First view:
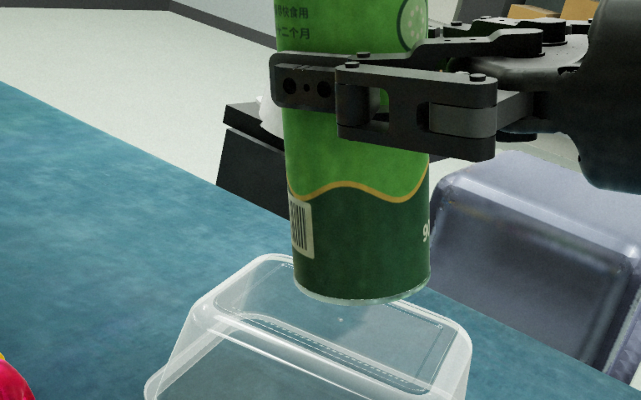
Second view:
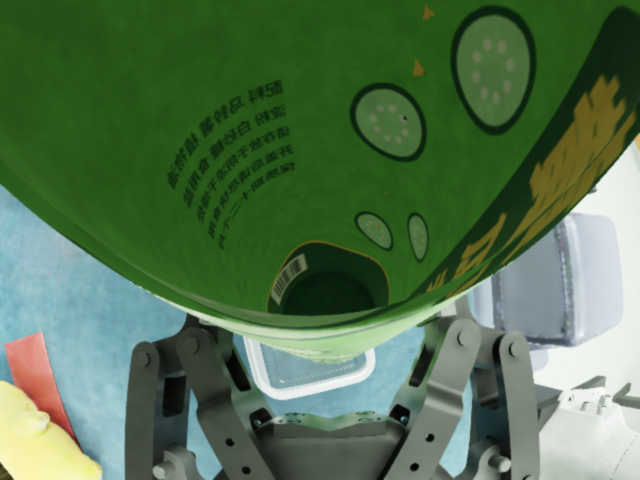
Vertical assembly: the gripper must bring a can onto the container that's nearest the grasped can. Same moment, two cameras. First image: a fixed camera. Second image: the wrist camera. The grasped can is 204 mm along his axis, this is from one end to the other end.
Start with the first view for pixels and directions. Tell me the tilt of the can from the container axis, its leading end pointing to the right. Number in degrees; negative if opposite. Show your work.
Leading end at (361, 273)
50 mm back along its center line: (357, 174)
If it were straight, that would be at (388, 177)
The difference has a component of 31.1 px to the left
At about 2.21 px/mm, that's 31.1 / 2.21 = 14.1 mm
Its tail end leans asin(14.1 / 50) = 16° that way, so its leading end points to the right
=> 16

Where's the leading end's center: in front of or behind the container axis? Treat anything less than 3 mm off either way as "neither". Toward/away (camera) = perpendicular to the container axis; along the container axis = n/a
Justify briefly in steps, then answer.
Leading end at (361, 273), container at (339, 316)
Gap along the axis ≈ 17.0 mm
Pushed straight on, it lands at (353, 304)
Its miss has a component of 15.2 px away from the viewer
Scale that way ≈ 1.0 px/mm
Offset = 15.2 / 1.0 = 15.2 mm
=> behind

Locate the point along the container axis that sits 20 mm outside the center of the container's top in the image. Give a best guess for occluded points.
(350, 279)

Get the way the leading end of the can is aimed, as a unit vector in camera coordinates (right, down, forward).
[0.06, 0.94, 0.35]

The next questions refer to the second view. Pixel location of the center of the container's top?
(305, 318)

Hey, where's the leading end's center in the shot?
(329, 316)

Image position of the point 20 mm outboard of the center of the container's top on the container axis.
(307, 320)

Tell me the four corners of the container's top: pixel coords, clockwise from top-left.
(235, 256), (342, 234), (375, 374), (268, 400)

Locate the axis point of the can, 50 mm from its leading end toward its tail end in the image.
(328, 299)

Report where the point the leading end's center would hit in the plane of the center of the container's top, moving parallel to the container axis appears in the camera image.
(326, 315)

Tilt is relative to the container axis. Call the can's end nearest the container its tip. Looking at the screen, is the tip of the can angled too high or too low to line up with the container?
Too low

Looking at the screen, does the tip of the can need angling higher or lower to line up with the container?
Higher
